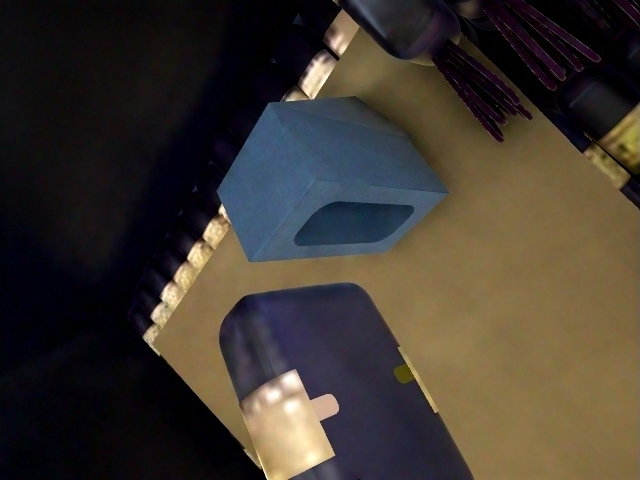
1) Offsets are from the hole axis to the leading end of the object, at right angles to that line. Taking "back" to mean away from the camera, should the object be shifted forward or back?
back
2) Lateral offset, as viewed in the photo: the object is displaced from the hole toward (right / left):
Left
